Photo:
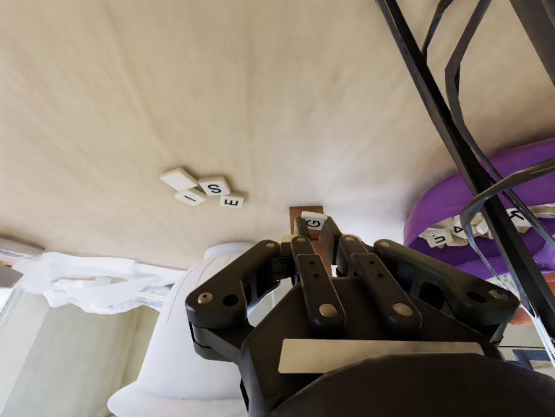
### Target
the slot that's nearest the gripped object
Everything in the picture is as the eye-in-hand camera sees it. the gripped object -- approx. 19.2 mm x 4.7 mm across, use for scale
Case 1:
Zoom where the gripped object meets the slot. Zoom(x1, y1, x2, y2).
zoom(270, 160, 370, 260)
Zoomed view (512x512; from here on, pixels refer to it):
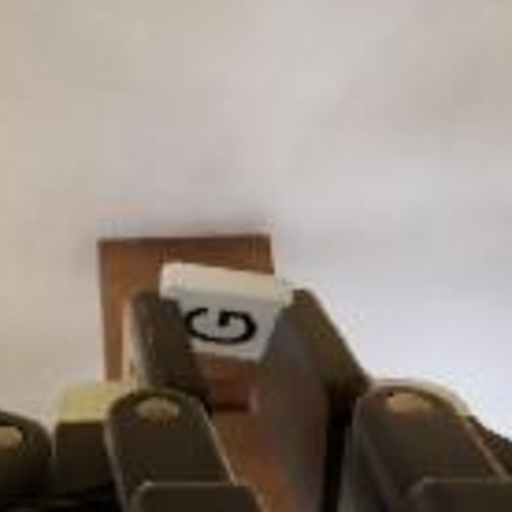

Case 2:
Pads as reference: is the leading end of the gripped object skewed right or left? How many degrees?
2 degrees right

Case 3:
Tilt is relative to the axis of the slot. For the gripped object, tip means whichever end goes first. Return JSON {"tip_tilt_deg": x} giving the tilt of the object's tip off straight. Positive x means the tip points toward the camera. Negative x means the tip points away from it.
{"tip_tilt_deg": 5}

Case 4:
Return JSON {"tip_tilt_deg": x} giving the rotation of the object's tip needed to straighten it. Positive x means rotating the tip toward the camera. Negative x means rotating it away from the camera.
{"tip_tilt_deg": -5}

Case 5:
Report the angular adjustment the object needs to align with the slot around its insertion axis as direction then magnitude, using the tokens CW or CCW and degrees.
CCW 11

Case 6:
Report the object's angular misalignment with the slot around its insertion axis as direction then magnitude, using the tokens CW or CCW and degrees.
CW 11

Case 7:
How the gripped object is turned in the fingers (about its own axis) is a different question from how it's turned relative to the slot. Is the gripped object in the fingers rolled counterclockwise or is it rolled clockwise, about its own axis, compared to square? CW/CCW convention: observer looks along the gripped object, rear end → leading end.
clockwise

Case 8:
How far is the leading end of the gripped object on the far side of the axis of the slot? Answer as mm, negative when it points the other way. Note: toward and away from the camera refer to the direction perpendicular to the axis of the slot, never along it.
+3.3

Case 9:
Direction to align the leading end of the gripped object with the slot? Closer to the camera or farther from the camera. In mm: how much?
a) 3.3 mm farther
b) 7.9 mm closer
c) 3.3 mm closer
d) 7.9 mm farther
c

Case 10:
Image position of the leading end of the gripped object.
[213, 343]

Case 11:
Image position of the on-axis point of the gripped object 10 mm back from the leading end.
[220, 312]

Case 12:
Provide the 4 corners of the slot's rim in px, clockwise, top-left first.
[138, 380], [258, 377], [262, 412], [141, 415]

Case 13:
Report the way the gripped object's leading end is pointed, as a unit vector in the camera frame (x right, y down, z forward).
[0.02, 0.56, 0.83]

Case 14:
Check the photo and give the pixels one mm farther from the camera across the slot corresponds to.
5.4

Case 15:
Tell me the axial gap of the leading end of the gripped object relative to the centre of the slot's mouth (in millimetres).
14.8

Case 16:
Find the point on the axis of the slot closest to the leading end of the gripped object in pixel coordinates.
[209, 362]

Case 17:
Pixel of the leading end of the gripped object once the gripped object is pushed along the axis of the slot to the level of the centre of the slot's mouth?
[204, 379]

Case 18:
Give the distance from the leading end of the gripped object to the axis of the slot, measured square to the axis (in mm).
3.3
